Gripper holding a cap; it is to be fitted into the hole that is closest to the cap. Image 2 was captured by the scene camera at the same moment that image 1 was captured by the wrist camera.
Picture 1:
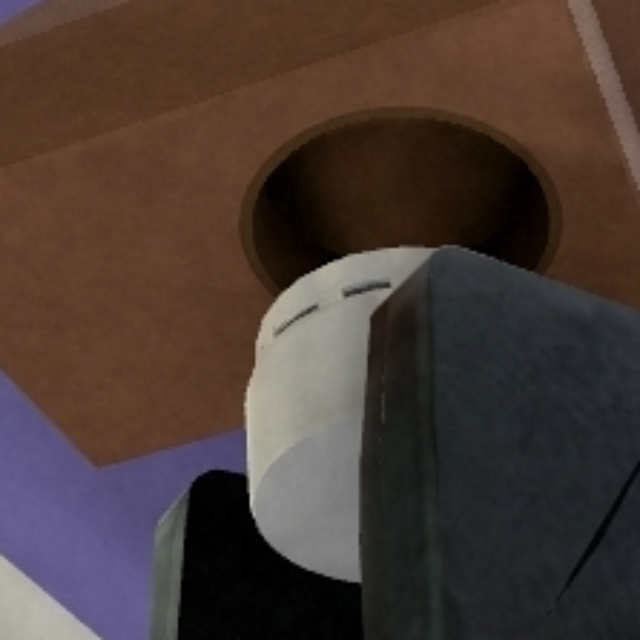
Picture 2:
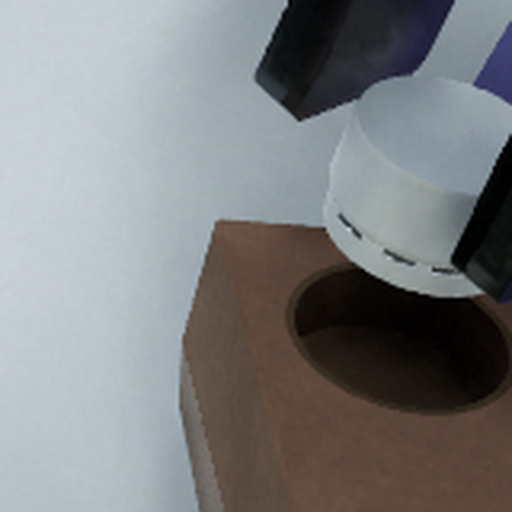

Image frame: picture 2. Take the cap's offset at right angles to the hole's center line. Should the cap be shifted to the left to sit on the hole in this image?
No

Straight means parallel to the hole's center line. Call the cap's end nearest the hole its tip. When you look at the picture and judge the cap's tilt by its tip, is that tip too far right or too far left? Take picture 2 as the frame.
The tip is too far left.

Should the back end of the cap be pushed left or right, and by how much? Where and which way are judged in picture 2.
Left, 2°

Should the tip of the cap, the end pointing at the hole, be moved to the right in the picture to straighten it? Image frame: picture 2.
Yes

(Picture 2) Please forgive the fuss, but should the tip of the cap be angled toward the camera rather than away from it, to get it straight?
No

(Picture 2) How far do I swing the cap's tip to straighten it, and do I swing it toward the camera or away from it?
3°, away from the camera

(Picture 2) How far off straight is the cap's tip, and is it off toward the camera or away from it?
3°, toward the camera
